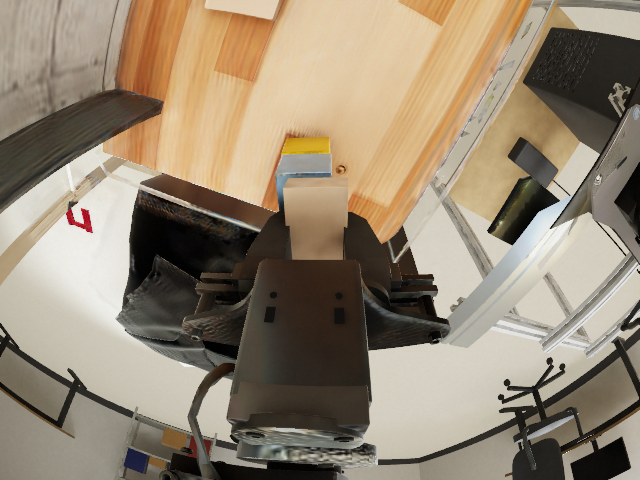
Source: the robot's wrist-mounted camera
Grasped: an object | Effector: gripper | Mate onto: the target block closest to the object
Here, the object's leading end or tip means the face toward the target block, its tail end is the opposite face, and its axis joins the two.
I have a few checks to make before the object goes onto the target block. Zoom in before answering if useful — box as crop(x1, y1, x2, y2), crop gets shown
crop(220, 130, 380, 290)
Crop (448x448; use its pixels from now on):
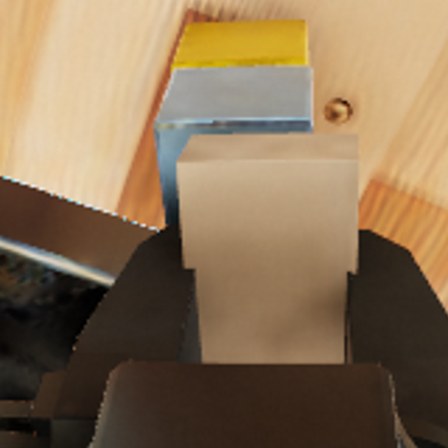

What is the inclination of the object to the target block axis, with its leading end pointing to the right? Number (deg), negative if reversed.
1

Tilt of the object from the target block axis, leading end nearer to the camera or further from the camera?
Further

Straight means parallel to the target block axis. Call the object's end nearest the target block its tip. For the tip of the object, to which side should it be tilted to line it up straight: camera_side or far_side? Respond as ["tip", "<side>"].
["tip", "camera_side"]

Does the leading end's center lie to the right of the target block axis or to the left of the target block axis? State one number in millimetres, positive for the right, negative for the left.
7

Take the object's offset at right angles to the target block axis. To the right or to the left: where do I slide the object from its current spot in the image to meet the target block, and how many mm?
To the left, 7 mm

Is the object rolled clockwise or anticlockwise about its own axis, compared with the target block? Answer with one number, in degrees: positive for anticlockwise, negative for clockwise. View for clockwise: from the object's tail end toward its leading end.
-1

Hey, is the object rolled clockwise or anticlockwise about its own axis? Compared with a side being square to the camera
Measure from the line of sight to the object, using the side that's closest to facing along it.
Anticlockwise

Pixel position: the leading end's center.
(277, 284)

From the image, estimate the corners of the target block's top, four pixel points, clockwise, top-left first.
(149, 122), (313, 118), (316, 375), (184, 376)

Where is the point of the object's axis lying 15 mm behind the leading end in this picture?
(274, 326)

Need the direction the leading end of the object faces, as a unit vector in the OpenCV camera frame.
[0.04, -0.50, 0.87]

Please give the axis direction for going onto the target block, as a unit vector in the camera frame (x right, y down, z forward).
[0.03, -0.61, 0.79]

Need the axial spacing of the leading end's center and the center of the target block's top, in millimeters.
7 mm

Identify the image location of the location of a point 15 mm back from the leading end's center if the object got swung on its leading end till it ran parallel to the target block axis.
(274, 335)
